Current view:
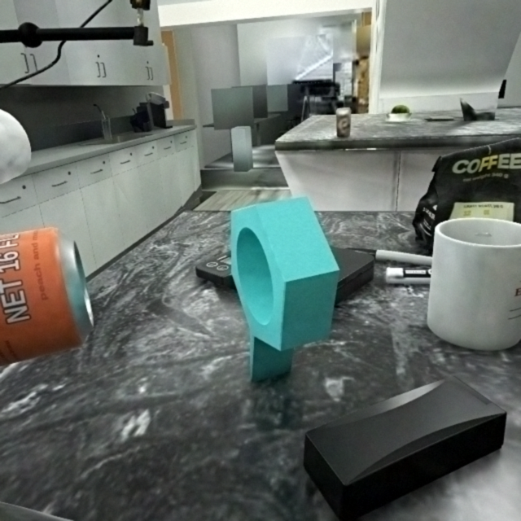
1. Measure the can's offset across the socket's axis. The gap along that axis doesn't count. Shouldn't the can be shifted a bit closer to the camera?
No

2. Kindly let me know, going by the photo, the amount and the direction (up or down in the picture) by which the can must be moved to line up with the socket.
Down, 16.0 mm

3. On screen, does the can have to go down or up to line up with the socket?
Down

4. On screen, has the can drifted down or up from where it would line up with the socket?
Up
